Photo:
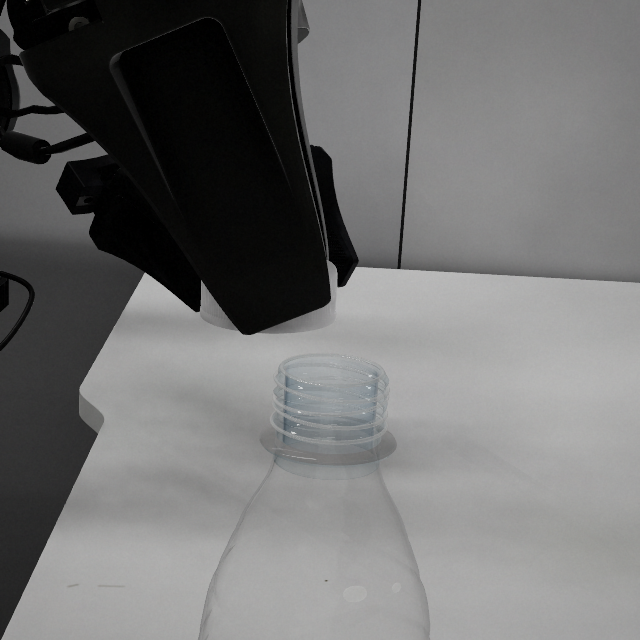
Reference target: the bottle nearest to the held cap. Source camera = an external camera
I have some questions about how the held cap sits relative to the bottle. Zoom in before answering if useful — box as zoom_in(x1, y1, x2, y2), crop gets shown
zoom_in(30, 150, 410, 530)
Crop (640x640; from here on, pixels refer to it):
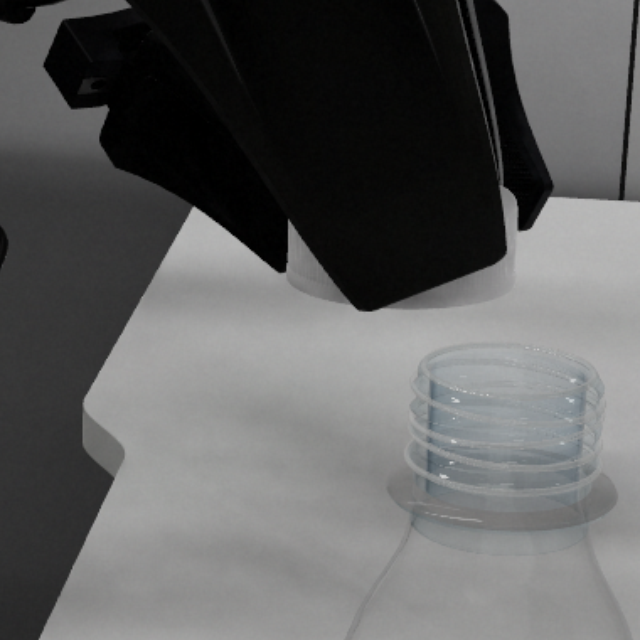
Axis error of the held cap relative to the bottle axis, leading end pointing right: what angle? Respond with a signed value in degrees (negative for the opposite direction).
1
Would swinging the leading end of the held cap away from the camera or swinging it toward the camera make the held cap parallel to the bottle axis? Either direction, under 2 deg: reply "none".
none
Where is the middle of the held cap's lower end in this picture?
x=401, y=278
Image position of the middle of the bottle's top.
x=509, y=367
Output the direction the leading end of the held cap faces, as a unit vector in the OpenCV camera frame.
[-0.03, 0.97, 0.26]
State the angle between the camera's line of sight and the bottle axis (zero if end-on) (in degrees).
73 deg
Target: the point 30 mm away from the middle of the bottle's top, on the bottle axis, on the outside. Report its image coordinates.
x=522, y=153
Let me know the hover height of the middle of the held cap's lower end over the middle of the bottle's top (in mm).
12 mm
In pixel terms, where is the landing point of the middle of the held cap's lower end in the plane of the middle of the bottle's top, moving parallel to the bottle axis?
x=397, y=359
